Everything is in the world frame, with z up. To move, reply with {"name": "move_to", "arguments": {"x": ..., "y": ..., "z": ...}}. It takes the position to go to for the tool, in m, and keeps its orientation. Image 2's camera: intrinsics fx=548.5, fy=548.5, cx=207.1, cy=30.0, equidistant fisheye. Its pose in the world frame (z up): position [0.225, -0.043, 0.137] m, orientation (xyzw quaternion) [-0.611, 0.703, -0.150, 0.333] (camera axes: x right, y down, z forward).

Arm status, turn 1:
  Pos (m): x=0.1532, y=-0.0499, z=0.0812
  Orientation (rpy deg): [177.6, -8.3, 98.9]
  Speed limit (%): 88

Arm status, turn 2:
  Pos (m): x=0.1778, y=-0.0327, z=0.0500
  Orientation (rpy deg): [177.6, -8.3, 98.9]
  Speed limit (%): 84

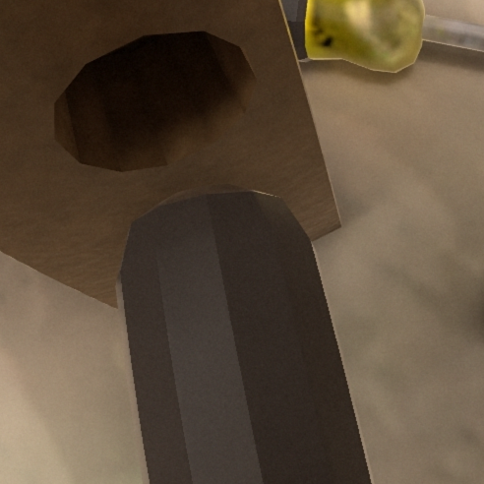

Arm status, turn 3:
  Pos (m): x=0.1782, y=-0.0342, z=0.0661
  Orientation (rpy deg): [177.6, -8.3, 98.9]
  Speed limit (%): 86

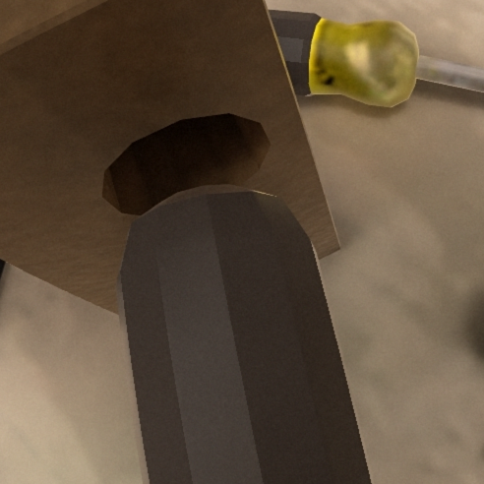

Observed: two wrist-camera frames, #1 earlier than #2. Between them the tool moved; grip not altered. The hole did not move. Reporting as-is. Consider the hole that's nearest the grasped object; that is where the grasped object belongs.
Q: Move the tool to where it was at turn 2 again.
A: {"name": "move_to", "arguments": {"x": 0.1778, "y": -0.0327, "z": 0.0500}}
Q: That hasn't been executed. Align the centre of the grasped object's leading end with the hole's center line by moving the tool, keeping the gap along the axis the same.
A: {"name": "move_to", "arguments": {"x": 0.1778, "y": -0.0330, "z": 0.0595}}
